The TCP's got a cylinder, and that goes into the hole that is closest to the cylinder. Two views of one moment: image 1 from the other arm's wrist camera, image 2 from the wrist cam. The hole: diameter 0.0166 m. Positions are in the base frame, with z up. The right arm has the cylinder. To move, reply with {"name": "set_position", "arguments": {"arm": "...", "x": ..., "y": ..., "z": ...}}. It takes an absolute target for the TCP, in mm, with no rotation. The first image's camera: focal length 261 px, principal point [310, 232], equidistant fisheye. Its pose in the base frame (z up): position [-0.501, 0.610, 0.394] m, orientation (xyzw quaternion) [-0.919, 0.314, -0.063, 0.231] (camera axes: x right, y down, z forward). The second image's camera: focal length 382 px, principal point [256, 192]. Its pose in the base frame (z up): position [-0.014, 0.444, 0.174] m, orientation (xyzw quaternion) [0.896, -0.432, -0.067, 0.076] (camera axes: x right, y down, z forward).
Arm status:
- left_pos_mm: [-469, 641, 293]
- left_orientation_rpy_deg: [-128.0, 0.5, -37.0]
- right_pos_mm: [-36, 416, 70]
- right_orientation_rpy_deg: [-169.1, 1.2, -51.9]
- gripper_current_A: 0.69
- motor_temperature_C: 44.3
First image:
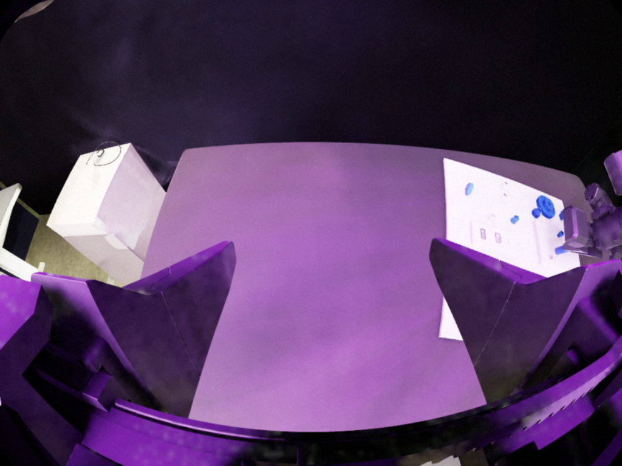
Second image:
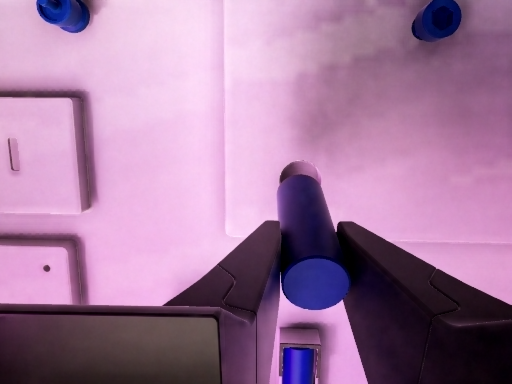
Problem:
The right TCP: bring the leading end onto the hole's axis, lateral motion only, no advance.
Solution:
{"name": "set_position", "arguments": {"arm": "right", "x": -34, "y": 415, "z": 70}}
